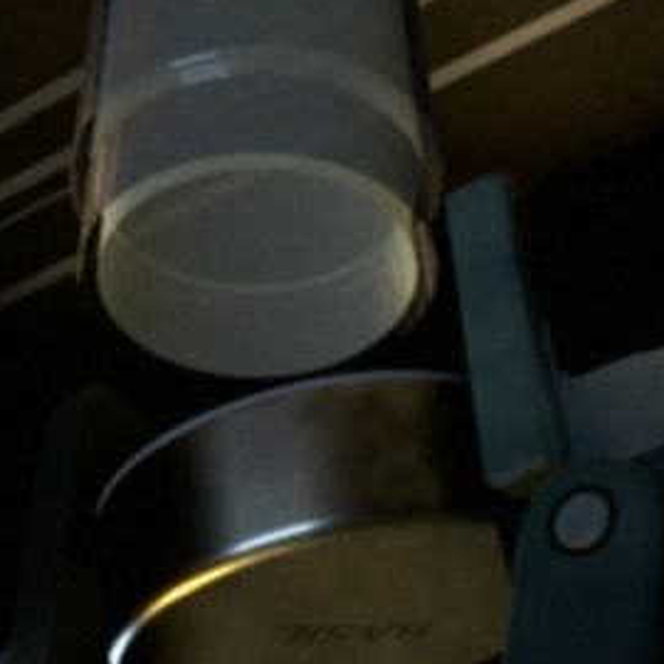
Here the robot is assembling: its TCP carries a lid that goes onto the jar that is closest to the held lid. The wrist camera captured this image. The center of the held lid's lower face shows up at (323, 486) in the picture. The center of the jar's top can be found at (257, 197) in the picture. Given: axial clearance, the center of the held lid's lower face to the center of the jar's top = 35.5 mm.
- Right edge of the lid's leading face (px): (541, 446)
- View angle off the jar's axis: 47°
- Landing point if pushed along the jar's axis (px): (311, 212)
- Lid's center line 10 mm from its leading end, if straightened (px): (327, 583)

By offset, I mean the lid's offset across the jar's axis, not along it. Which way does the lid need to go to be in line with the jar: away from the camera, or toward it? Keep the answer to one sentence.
It needs to go toward the camera.

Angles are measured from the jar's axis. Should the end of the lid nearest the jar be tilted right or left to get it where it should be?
right

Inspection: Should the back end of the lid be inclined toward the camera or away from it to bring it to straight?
The back end should be inclined 8° toward the camera.

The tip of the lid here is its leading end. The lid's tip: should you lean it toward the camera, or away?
away
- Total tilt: 12°
